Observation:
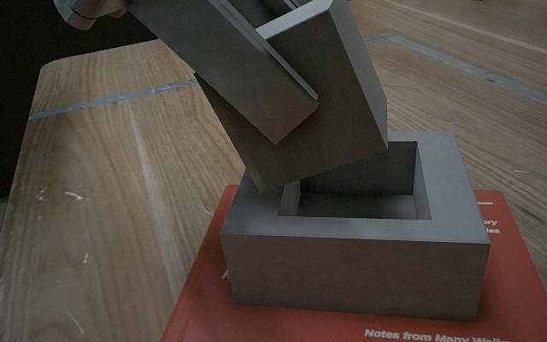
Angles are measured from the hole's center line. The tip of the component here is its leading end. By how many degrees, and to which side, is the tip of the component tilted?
21° to the right
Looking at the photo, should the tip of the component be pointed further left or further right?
It should be pointed further left.
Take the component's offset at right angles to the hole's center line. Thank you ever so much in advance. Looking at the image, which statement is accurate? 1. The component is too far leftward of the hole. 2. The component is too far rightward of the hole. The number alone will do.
1
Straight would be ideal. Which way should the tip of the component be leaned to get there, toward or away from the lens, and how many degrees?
Away from the lens, 7°
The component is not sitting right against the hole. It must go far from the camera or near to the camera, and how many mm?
Near to the camera, by 5.0 mm.
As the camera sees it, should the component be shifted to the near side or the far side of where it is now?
the near side
